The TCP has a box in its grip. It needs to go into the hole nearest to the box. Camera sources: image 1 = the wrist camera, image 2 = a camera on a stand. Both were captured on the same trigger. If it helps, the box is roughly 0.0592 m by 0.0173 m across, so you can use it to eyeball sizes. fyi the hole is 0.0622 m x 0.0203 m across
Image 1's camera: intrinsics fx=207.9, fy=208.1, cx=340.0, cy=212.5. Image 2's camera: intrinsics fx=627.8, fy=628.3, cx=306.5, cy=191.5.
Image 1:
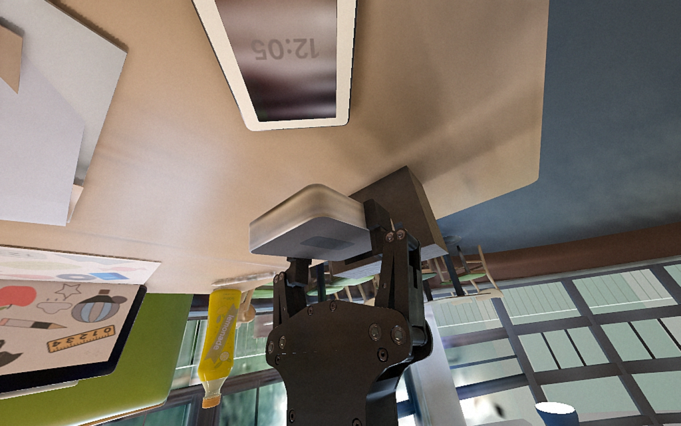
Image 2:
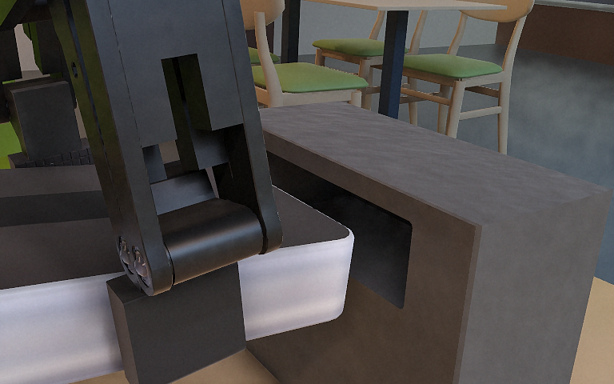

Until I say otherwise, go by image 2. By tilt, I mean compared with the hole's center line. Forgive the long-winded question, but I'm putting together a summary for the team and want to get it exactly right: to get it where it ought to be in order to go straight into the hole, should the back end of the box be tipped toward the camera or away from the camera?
Away

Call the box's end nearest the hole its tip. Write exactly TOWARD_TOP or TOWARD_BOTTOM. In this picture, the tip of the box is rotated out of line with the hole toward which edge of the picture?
TOWARD_BOTTOM

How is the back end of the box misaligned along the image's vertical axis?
Tilted up
